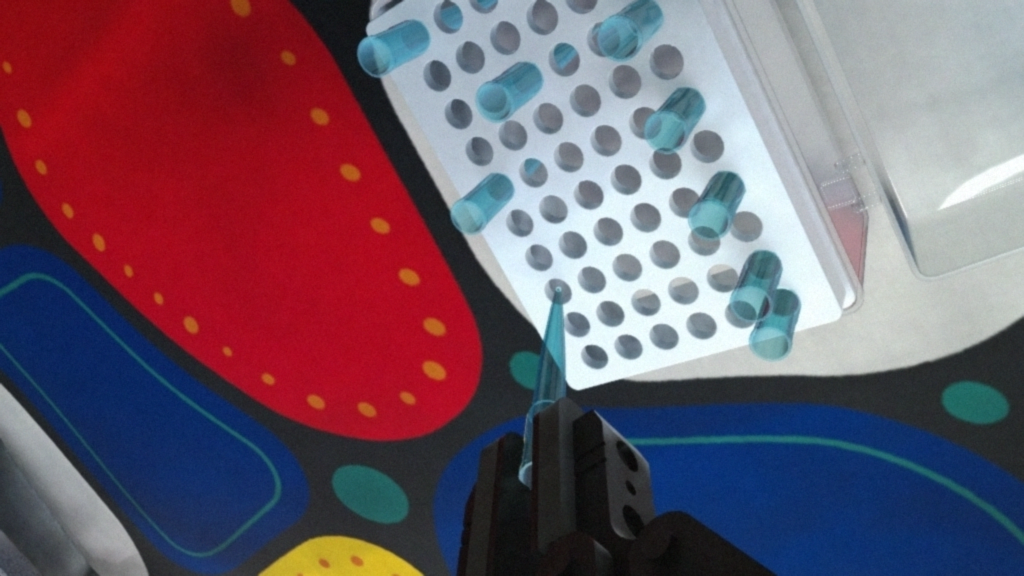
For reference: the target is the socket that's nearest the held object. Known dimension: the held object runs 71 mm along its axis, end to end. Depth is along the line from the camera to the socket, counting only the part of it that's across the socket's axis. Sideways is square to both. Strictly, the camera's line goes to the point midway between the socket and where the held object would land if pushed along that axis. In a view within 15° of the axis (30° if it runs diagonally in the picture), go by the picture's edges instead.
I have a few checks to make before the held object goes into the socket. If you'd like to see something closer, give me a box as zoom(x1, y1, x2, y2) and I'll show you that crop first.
zoom(480, 260, 590, 370)
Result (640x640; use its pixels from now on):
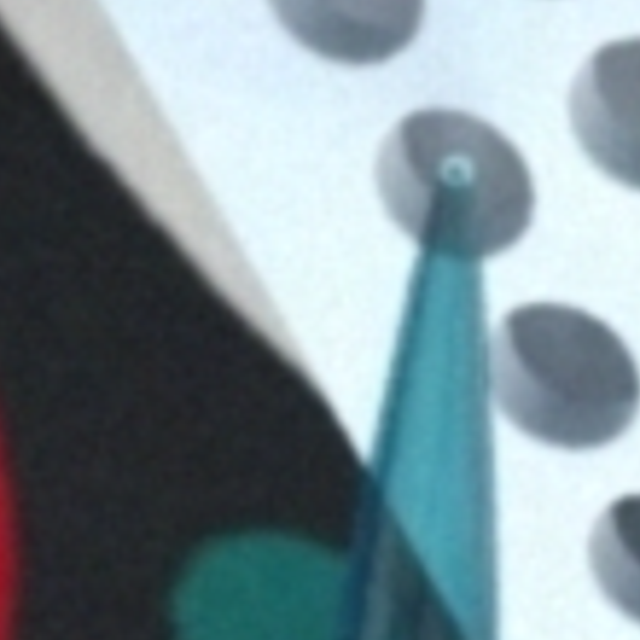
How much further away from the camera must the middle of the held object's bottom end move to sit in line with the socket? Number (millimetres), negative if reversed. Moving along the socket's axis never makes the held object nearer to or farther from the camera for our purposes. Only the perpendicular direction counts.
1.6
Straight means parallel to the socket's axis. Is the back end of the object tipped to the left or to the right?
right
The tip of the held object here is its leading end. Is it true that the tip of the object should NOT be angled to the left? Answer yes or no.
yes
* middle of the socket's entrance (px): (451, 183)
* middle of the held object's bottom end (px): (456, 171)
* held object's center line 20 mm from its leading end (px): (435, 417)
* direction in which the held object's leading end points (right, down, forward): [0.09, -0.51, 0.86]
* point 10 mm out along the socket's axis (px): (374, 291)
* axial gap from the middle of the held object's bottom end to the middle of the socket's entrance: 1.3 mm
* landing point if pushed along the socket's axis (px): (466, 158)
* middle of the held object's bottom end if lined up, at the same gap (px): (442, 197)
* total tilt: 17°
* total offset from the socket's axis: 1.6 mm
